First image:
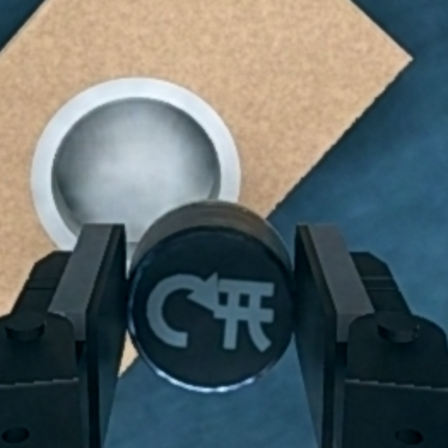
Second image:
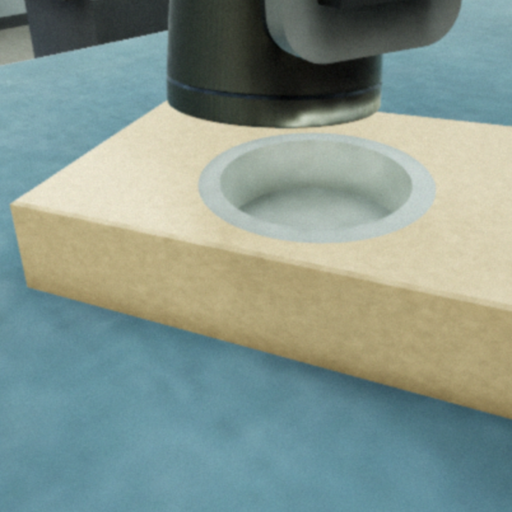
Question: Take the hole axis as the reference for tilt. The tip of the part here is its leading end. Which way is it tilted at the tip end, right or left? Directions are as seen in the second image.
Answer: left
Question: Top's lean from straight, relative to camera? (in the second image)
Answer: 8° away from the camera.
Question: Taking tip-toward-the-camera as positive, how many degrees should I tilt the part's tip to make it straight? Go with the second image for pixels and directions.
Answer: -8 degrees
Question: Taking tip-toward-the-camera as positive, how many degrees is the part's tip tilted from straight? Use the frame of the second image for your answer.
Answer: 8 degrees
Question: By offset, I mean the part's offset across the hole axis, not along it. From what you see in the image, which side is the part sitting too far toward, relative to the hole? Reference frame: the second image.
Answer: The left
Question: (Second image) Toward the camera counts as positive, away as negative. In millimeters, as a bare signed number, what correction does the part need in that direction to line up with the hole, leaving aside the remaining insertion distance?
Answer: -17.7
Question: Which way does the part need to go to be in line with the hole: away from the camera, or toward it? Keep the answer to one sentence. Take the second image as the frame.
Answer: It needs to go away from the camera.
